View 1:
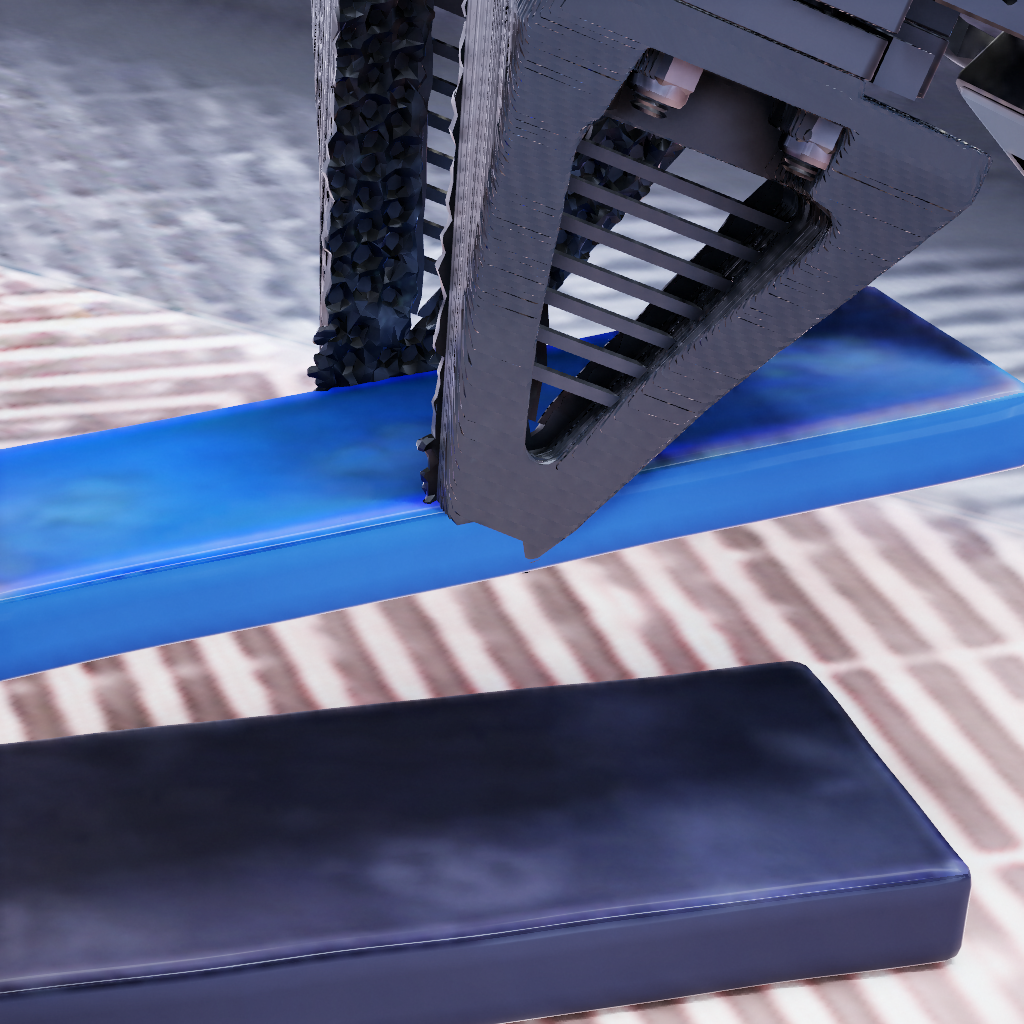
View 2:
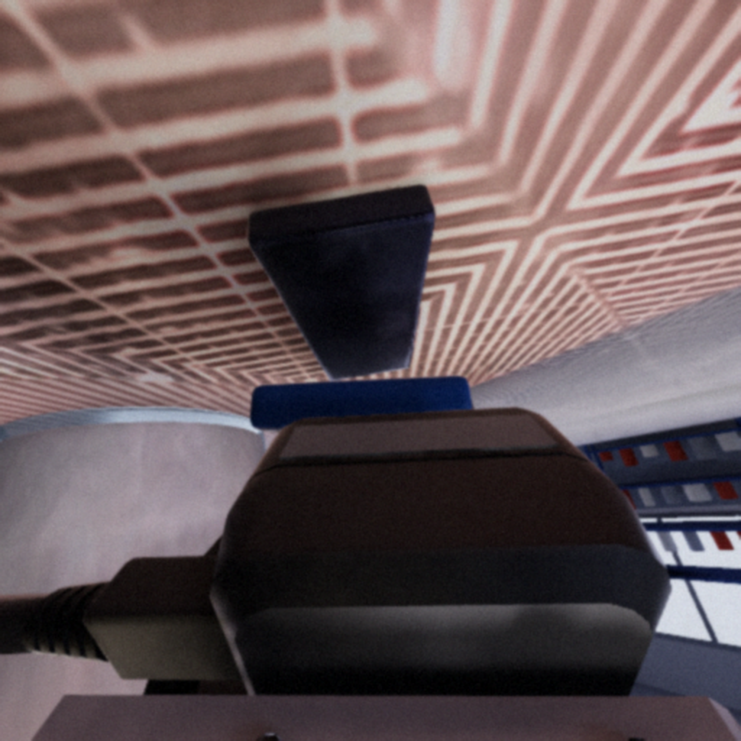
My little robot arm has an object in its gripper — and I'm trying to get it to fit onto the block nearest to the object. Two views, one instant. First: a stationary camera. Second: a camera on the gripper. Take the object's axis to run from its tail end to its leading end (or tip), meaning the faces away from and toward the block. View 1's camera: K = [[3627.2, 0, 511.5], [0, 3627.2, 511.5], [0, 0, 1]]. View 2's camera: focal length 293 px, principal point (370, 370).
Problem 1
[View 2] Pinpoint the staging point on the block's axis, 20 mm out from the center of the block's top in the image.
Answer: (367, 364)
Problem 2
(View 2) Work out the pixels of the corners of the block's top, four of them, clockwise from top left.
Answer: (245, 243), (438, 210), (410, 369), (329, 382)
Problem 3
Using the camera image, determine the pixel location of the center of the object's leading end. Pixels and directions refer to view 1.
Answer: (467, 508)
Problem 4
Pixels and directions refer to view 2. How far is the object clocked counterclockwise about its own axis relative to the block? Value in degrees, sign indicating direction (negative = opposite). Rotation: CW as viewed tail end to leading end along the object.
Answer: 1
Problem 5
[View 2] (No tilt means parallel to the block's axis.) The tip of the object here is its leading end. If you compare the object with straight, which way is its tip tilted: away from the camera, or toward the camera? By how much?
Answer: Toward the camera, 7 degrees
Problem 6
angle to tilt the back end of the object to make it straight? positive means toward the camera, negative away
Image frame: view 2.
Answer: +7°
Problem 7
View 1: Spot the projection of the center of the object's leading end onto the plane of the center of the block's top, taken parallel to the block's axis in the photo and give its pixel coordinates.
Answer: (448, 804)
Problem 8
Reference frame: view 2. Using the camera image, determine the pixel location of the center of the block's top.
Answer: (361, 332)
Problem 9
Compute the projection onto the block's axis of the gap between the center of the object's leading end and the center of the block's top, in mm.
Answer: 46 mm
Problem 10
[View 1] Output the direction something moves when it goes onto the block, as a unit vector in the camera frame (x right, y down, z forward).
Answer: [-0.06, 0.90, 0.43]
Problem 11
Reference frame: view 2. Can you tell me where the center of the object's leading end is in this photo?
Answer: (373, 410)
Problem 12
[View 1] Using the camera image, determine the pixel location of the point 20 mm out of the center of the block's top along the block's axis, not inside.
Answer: (427, 683)
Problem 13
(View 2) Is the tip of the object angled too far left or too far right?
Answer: Too far right
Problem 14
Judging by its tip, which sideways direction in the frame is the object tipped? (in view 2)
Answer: Right
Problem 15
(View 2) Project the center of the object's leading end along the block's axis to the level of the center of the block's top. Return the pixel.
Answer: (360, 328)
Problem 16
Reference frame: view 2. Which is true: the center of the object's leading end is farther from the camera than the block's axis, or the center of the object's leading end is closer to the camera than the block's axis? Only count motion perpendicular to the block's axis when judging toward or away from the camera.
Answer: closer
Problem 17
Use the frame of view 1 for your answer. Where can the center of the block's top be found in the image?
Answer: (419, 809)
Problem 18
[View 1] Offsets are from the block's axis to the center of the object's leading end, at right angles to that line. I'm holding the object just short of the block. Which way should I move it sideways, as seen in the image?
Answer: Left.
